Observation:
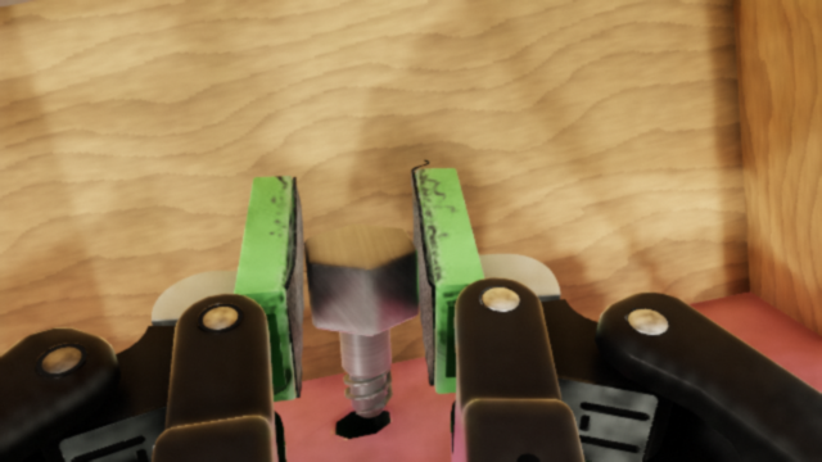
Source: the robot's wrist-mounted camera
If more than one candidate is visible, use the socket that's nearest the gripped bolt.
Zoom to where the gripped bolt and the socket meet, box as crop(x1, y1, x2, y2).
crop(250, 232, 480, 462)
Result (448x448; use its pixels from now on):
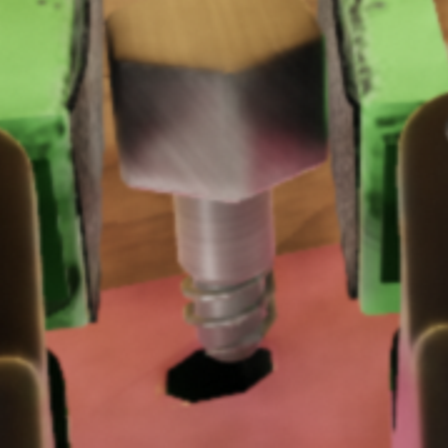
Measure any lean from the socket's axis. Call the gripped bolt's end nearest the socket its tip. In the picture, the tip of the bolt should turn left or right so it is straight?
right
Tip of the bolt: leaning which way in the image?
Left
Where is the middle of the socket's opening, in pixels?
[217, 365]
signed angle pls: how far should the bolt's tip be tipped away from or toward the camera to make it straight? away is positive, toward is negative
-7°
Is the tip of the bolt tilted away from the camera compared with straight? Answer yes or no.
yes
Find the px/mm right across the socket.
9.6
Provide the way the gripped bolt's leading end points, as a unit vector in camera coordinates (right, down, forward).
[0.03, 0.93, 0.36]
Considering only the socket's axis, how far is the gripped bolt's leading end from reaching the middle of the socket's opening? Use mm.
1.9 mm
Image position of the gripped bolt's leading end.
[232, 348]
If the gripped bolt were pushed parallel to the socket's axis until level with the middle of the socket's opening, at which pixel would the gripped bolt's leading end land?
[235, 364]
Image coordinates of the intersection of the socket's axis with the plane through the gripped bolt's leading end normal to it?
[214, 349]
